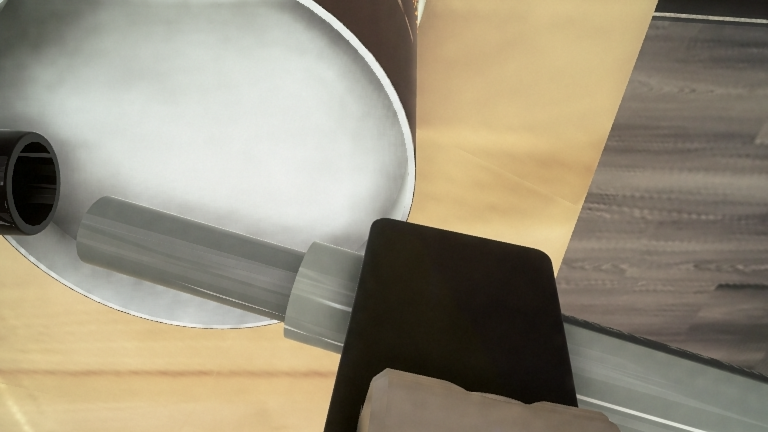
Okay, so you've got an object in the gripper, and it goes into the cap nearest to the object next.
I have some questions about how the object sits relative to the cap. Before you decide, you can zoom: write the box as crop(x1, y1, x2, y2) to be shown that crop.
crop(0, 12, 420, 432)
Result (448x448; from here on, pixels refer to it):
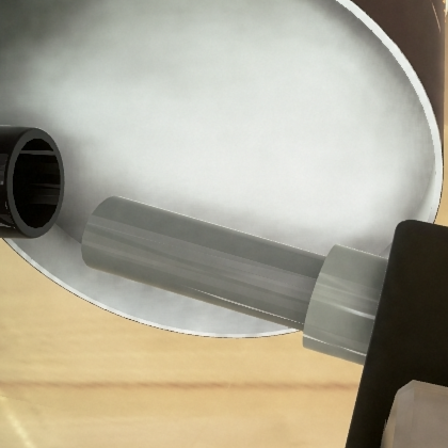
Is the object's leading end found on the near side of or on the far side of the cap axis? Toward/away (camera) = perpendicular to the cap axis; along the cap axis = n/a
Far side
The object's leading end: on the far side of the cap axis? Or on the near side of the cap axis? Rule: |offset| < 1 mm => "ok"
Far side
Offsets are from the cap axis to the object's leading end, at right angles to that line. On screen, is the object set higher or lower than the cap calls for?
lower
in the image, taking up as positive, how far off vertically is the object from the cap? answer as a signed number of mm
-5.4 mm
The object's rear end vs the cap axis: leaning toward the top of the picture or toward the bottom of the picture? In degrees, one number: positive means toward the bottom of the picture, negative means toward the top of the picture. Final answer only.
13
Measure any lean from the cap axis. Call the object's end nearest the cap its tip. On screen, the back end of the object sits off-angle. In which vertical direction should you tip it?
Up
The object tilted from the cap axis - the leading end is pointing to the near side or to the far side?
Far side
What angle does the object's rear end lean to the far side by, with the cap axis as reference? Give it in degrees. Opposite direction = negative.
-9
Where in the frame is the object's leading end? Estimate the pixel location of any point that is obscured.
(106, 232)
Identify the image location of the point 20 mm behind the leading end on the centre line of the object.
(266, 278)
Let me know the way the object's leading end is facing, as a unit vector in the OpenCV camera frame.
[-0.96, -0.27, 0.06]
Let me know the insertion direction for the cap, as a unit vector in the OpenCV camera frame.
[-0.99, -0.04, -0.11]
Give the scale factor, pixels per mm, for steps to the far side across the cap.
4.7
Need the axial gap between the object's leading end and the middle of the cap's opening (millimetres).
7.2
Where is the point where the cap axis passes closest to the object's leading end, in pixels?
(103, 186)
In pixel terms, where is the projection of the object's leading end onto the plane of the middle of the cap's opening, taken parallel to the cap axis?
(42, 229)
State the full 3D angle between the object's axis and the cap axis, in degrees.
16
